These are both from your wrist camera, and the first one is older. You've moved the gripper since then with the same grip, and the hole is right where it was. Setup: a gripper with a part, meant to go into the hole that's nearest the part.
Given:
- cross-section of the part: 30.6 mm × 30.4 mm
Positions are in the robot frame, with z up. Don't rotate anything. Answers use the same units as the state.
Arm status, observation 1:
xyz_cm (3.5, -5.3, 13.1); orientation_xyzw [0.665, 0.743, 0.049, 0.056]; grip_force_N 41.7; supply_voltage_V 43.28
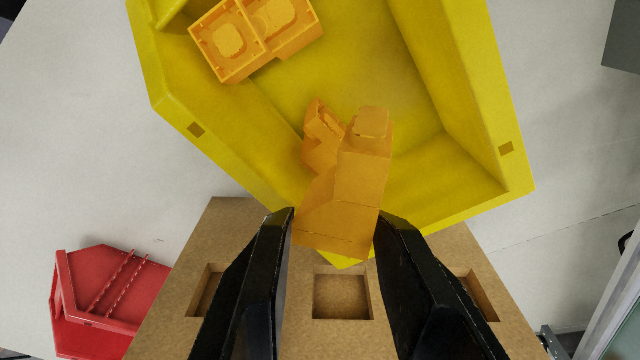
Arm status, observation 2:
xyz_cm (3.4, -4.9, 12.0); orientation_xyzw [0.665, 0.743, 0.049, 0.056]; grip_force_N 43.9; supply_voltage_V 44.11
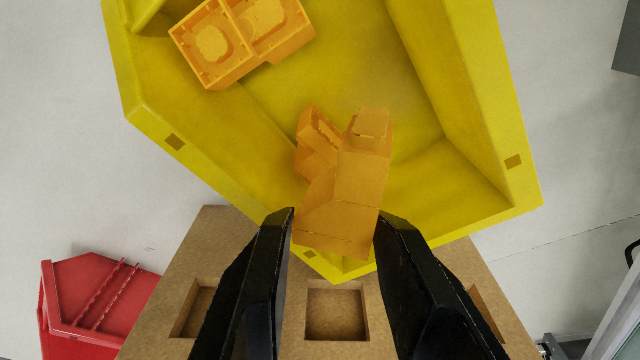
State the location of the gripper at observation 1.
(3.5, -5.3, 13.1)
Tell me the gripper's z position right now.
12.0
